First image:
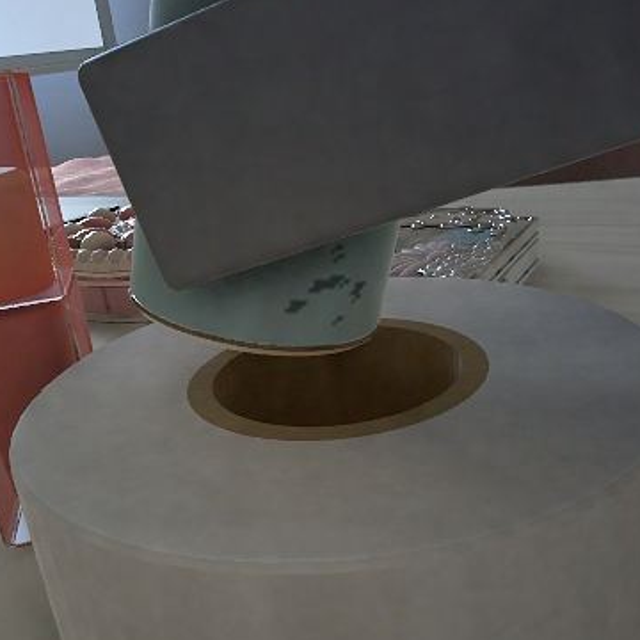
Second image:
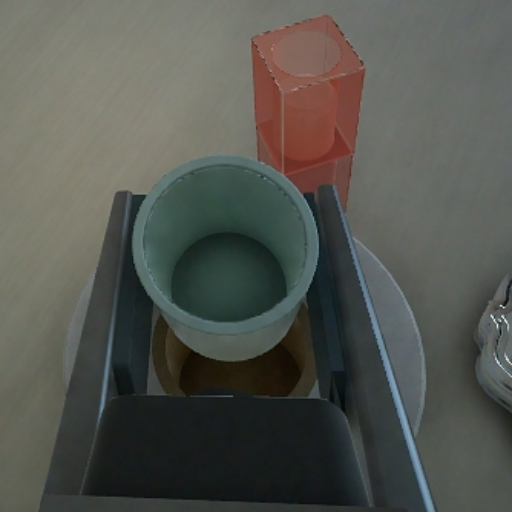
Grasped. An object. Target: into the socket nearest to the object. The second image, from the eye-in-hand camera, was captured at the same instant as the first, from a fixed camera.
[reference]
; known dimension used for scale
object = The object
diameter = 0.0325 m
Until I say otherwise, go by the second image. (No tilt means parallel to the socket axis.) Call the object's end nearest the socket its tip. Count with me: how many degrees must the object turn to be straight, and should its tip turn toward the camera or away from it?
16 degrees, toward the camera.

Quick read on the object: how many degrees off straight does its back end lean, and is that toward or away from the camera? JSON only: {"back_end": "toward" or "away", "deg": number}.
{"back_end": "toward", "deg": 16}

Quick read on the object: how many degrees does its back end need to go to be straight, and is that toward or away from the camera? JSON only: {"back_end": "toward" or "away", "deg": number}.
{"back_end": "away", "deg": 16}

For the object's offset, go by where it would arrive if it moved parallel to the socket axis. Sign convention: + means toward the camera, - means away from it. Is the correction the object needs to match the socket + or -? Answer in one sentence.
The correction is +.
